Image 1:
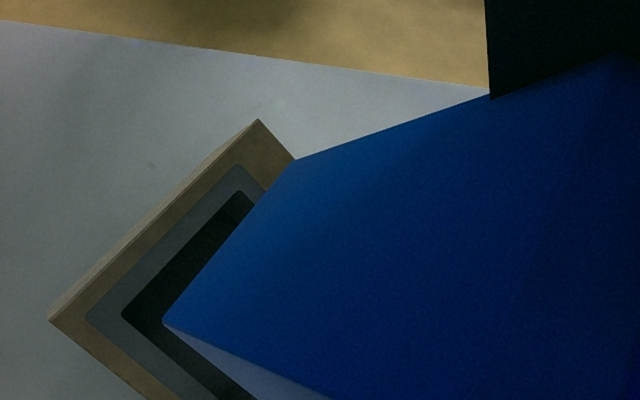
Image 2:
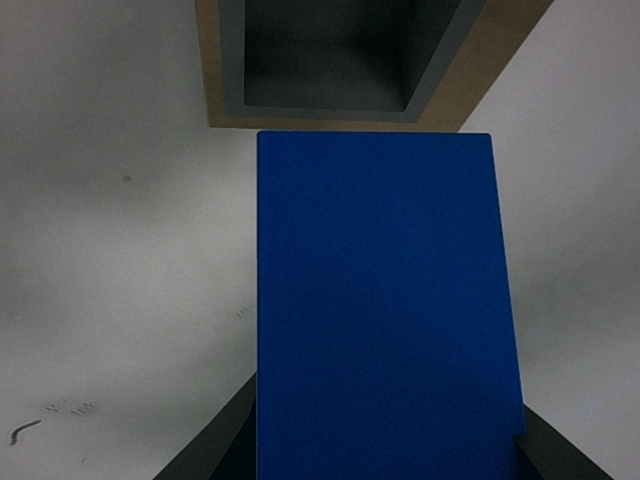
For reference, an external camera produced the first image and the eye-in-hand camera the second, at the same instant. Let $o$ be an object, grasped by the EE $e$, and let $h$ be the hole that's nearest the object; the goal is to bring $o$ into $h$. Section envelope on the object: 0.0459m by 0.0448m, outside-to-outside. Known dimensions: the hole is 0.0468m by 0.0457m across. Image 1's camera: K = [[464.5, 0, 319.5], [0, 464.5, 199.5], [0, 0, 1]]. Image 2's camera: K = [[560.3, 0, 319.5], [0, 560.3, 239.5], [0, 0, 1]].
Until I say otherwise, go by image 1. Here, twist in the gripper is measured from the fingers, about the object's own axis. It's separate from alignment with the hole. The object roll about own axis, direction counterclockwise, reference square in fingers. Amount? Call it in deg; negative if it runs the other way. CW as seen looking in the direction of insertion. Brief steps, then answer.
Across its leading end, its midline runs from (243, 388) to (354, 225)
Square in the fingers, that would run from (258, 397) to (343, 215)
So it's rolled about 11° clockwise
=> -11
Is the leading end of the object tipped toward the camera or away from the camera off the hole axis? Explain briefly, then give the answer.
If it were straight, the object would be seen about 29° from end-on
It's seen about 32° from end-on
Its rear end leans 32 - 29 = 3° away from the camera, so its leading end points toward the camera
=> Toward
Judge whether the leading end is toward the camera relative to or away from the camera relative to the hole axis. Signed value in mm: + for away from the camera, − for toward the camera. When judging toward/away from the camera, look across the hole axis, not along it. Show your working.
Image 1: leading end at (304, 299), hole at (244, 303)
Image 2: leading end at (358, 176), hole at (339, 57)
Let g be the gap along the axis, d the offset away from image 1's camera, and s the offset downward in image 1
s ≈ -2.4 mm
In image 1 it looks 13.1 mm out along the axis: 0.37 g + 0.93 d + 0.02 s = 13.1
In image 2 it looks 25.8 mm out along the axis: 0.8 g + 0.55 d + 0.23 s = 25.8
Solving: g = 32.0 mm, d = 1.4 mm
=> +1.4
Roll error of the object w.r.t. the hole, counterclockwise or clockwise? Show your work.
Across its leading end, its midline runs from (243, 388) to (354, 225)
Matched to the hole, that would run from (240, 385) to (356, 228)
So it's rolled about 3° counterclockwise
=> Counterclockwise
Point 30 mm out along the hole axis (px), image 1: (293, 309)
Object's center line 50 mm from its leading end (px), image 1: (495, 327)
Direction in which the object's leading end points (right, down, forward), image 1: [-0.55, 0.10, 0.83]
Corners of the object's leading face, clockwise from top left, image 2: (256, 129), (493, 132), (427, 208), (259, 208)
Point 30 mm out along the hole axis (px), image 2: (345, 169)
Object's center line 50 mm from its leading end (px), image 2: (369, 407)
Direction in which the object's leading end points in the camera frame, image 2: [-0.03, -0.96, 0.26]
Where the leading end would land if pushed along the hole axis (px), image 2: (350, 57)
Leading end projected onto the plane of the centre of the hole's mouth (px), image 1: (250, 294)
